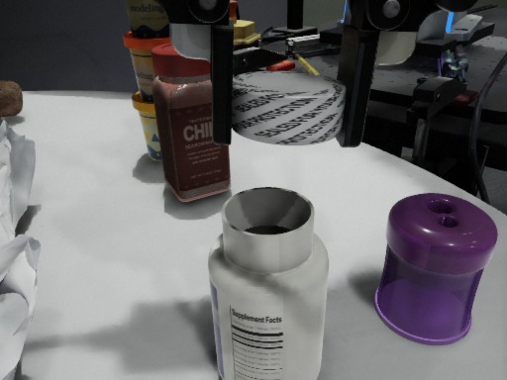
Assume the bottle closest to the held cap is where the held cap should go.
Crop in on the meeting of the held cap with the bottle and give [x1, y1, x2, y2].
[210, 30, 450, 270]
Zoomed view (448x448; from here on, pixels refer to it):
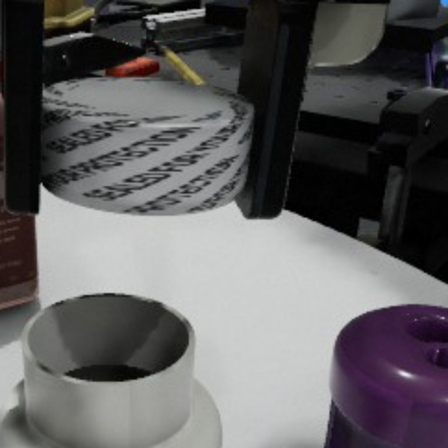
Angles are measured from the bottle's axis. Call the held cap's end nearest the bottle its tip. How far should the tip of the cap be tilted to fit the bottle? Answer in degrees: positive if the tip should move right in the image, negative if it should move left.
+3°
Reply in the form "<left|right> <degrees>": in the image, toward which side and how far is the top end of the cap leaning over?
right 3
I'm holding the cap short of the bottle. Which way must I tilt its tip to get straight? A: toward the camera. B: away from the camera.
B
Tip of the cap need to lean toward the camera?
No
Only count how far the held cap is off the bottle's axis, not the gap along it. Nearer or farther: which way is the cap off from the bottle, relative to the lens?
Farther
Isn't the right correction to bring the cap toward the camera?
Yes
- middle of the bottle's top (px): [108, 335]
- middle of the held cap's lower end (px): [139, 181]
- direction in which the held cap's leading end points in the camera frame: [-0.04, 0.89, 0.44]
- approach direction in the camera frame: [0.02, 0.87, 0.49]
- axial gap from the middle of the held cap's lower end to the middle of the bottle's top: 26.1 mm
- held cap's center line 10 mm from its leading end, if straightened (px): [140, 131]
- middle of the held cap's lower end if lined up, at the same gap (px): [107, 210]
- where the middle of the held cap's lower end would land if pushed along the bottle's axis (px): [138, 299]
